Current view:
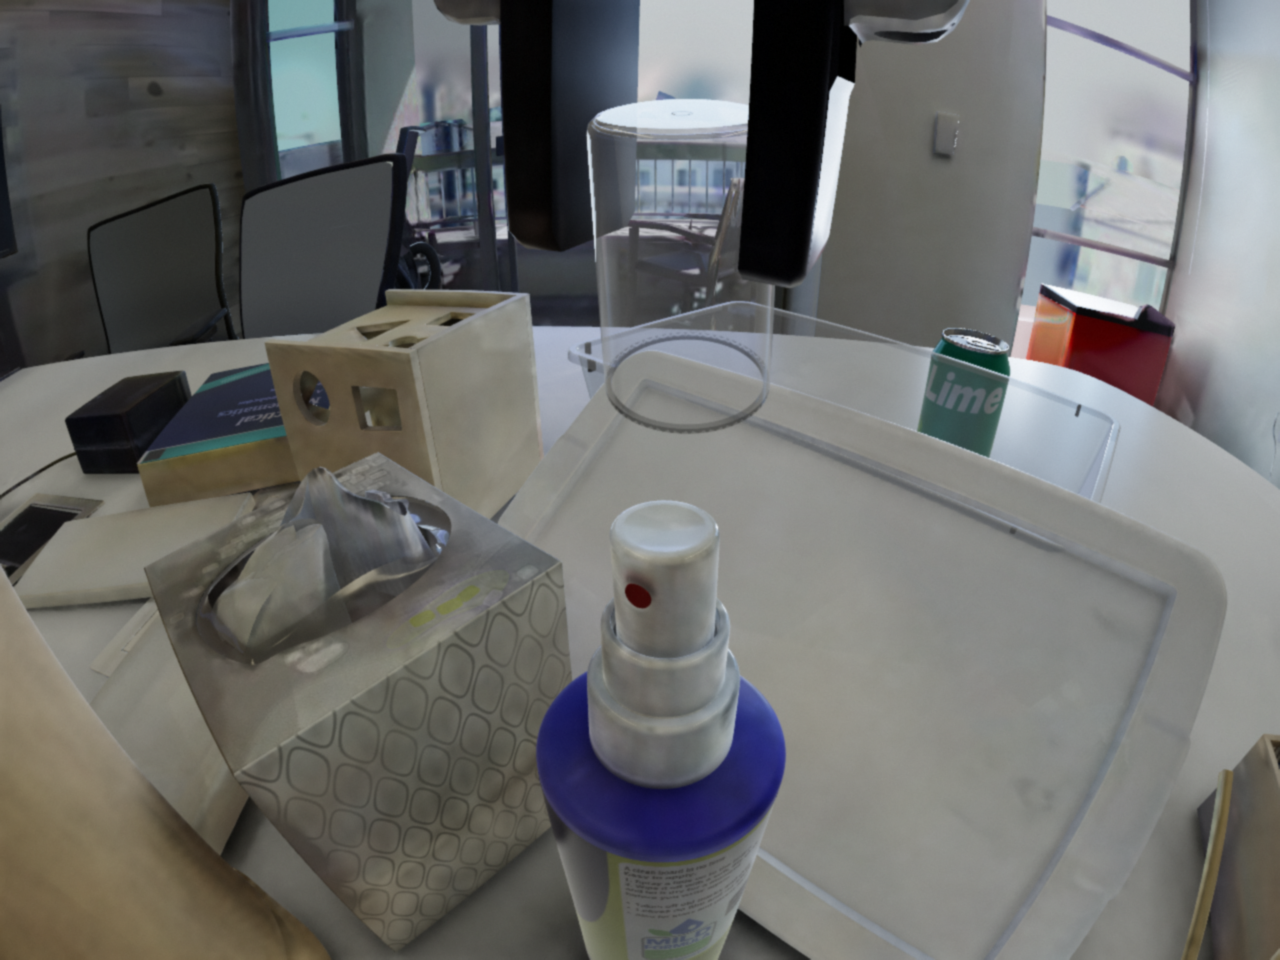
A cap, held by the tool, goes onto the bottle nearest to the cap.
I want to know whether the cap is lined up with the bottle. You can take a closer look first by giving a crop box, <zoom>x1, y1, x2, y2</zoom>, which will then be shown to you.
<zoom>350, 0, 1070, 720</zoom>
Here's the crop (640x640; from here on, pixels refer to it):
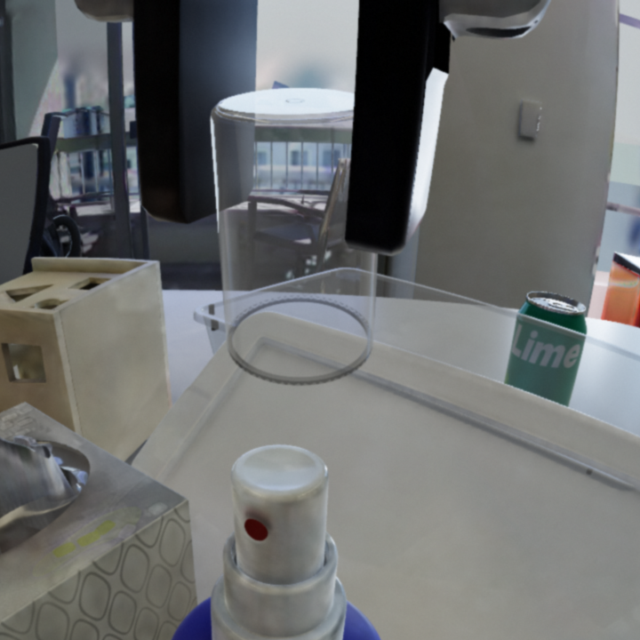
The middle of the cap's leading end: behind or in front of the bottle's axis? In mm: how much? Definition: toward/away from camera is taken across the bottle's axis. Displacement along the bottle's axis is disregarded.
7.3 mm behind
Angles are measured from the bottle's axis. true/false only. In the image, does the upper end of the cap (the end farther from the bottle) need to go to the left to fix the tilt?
false
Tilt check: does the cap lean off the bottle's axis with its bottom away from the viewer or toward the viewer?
Away
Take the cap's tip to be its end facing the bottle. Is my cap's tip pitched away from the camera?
Yes.
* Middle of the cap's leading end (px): (299, 337)
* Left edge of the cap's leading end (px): (227, 338)
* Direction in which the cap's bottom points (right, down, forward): [0.06, 0.70, 0.71]
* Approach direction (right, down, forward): [0.01, 0.86, 0.51]
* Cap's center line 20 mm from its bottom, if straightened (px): (302, 211)
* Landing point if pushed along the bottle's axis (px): (296, 444)
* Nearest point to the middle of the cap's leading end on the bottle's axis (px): (281, 355)
